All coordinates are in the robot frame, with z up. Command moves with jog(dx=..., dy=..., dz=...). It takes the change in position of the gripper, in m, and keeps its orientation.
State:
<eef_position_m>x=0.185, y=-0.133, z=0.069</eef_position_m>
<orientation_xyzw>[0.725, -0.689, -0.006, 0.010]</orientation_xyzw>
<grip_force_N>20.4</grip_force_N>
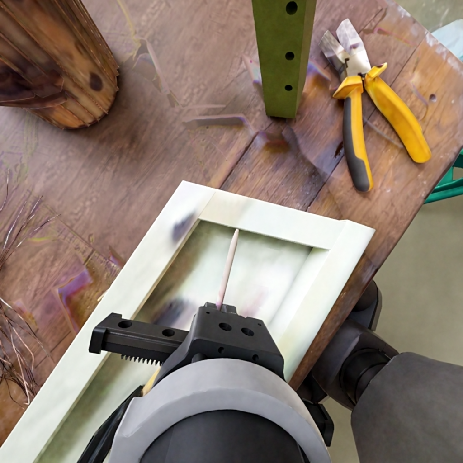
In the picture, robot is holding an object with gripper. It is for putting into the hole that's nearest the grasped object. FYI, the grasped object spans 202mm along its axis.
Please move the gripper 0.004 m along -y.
jog(dx=0.000, dy=-0.004, dz=0.000)

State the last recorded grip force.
20.4 N
